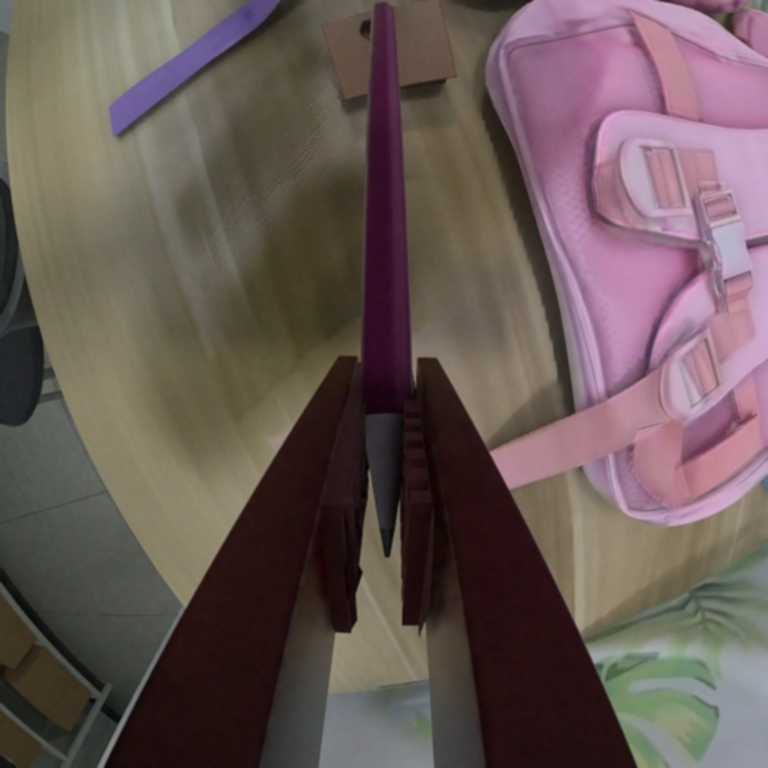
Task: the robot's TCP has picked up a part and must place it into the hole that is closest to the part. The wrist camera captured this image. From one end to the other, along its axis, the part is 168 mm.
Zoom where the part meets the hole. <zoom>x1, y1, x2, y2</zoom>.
<zoom>340, 0, 440, 100</zoom>
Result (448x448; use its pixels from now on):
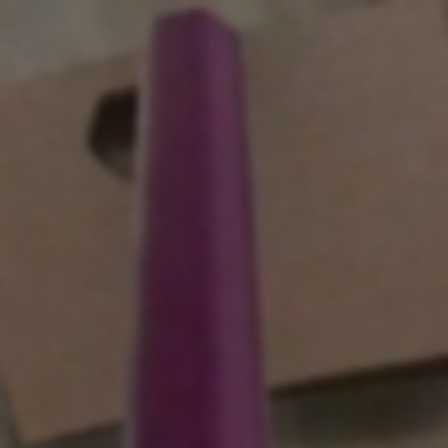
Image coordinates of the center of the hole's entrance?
(140, 132)
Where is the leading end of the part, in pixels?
(191, 45)
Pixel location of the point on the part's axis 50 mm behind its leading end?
(193, 298)
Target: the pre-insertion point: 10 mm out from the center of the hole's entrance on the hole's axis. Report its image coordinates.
(139, 127)
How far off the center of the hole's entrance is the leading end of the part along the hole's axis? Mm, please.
Can't tell exactly from nearly end-on: about 6 to 25 mm. A look from the side would settle it.
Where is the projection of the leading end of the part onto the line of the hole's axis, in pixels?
(138, 126)
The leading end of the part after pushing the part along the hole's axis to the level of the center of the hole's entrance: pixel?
(188, 58)
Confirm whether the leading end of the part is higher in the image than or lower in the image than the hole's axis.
Higher
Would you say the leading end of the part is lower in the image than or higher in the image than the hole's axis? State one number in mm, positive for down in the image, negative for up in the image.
-8
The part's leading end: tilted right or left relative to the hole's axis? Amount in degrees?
Right, 1 degree
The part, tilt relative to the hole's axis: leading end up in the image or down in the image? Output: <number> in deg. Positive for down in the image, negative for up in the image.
-26
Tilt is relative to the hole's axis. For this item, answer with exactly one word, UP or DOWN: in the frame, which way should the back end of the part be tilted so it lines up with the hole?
UP
